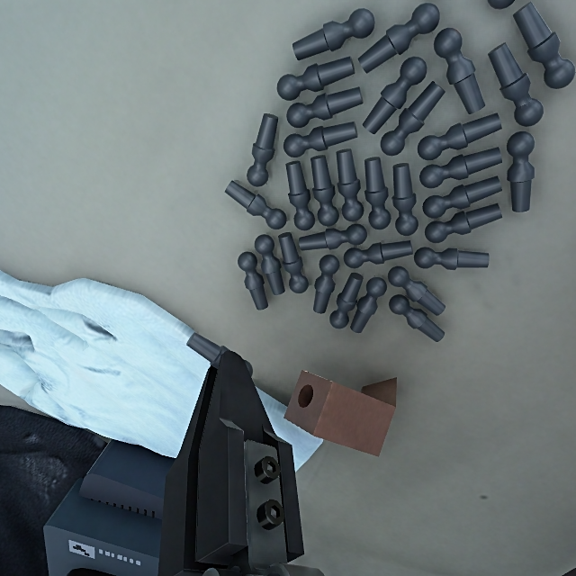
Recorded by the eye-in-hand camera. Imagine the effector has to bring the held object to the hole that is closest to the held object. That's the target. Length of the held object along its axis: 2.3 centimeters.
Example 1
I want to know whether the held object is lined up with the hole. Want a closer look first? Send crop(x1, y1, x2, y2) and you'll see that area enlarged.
crop(190, 280, 400, 490)
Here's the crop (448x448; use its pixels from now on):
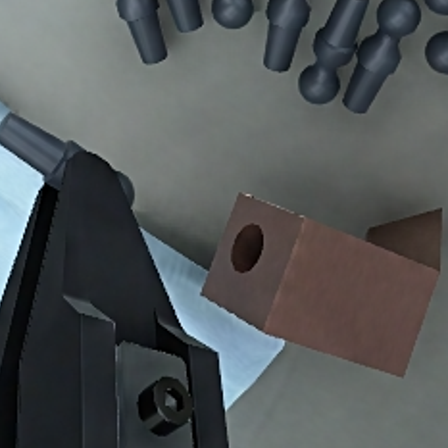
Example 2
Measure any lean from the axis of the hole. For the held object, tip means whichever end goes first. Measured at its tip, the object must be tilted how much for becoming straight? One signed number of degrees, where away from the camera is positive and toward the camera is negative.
+9.6°
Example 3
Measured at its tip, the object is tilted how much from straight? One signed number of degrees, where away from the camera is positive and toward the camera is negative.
-9.6°
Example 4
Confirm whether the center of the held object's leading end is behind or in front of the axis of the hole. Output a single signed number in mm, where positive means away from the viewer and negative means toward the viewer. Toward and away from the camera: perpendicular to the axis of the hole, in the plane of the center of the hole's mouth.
-2.4
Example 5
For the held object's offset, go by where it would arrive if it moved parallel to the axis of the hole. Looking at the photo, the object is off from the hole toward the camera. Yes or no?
Yes
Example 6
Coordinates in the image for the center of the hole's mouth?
(247, 248)
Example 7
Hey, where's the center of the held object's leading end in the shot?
(130, 206)
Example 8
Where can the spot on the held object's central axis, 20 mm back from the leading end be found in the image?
(19, 136)
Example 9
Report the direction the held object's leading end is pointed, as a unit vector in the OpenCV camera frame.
[0.78, 0.56, 0.29]
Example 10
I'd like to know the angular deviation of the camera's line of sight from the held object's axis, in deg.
70.9 degrees
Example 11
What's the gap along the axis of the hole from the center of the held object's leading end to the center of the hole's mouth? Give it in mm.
24.5 mm
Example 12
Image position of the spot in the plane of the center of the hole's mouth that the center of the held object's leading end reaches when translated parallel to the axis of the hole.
(254, 252)
